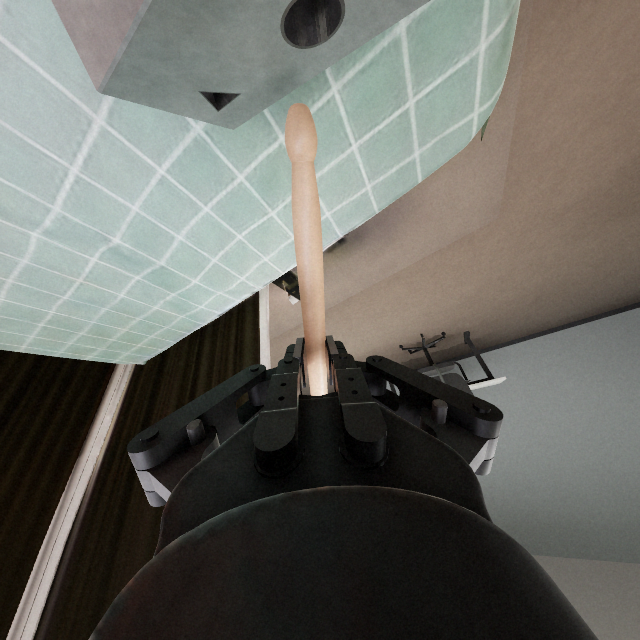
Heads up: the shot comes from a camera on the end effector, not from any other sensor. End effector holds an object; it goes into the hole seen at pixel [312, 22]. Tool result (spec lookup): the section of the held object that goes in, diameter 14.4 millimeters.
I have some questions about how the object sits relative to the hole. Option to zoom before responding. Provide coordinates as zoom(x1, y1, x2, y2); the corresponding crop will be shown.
zoom(170, 0, 470, 300)
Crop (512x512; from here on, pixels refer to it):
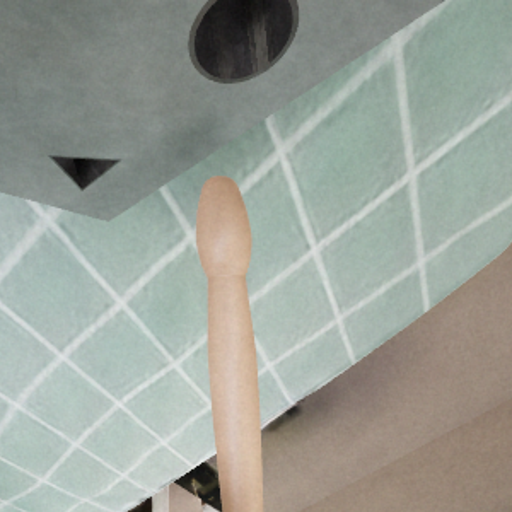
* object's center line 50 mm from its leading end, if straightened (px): [257, 401]
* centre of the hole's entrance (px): [243, 37]
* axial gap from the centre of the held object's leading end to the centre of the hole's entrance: 10 mm
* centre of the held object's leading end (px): [219, 179]
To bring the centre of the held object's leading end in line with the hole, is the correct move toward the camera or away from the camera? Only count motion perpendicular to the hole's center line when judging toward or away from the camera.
toward
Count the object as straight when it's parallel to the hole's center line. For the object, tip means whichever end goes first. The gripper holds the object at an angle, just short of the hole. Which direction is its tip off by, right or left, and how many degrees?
Right, 8 degrees
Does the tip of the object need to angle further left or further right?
Further left
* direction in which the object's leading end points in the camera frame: [-0.04, -0.84, -0.55]
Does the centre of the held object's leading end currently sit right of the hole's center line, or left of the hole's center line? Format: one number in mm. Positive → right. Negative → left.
-9
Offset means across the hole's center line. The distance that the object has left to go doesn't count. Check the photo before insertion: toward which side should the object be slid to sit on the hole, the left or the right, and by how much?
The right, 9 mm
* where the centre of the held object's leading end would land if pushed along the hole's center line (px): [209, 121]
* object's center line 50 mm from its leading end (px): [235, 402]
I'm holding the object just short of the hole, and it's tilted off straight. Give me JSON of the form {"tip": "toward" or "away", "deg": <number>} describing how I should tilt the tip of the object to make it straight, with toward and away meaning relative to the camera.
{"tip": "away", "deg": 5}
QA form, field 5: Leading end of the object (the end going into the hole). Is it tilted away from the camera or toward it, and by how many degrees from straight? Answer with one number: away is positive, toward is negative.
-5°
